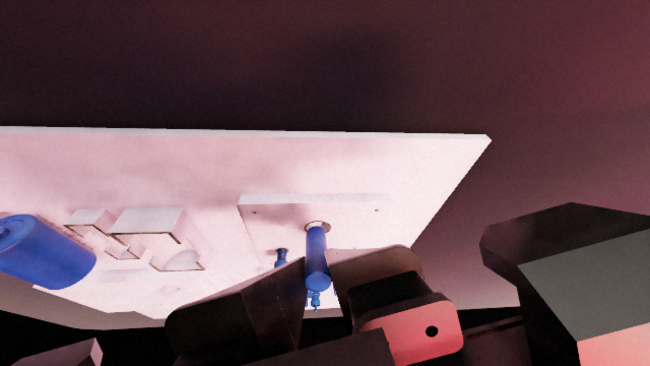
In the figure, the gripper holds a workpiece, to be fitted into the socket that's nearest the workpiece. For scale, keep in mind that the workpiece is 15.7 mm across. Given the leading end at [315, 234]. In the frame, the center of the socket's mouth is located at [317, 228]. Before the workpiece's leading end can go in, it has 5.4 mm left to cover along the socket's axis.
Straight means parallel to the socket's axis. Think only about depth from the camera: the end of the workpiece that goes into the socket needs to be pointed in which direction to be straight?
Toward the camera
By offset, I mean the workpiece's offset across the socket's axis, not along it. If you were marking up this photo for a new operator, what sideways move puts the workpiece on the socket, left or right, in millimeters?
Right, 1.7 mm
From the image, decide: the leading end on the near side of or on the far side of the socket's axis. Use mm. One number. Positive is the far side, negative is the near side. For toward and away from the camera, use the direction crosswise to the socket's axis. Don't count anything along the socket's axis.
+0.3
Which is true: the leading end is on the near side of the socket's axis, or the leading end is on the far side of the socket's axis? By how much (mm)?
0.3 mm to the far side
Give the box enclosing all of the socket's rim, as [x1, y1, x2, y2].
[306, 221, 328, 233]
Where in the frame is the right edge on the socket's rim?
[329, 227]
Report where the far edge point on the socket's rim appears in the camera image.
[317, 233]
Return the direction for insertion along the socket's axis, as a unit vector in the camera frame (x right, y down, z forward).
[-0.07, -0.72, 0.69]
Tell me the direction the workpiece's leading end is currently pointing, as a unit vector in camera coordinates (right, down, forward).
[-0.07, -0.32, 0.94]
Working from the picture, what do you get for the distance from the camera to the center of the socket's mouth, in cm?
17.1 cm
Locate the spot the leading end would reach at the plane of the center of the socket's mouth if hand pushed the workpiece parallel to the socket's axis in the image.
[315, 228]
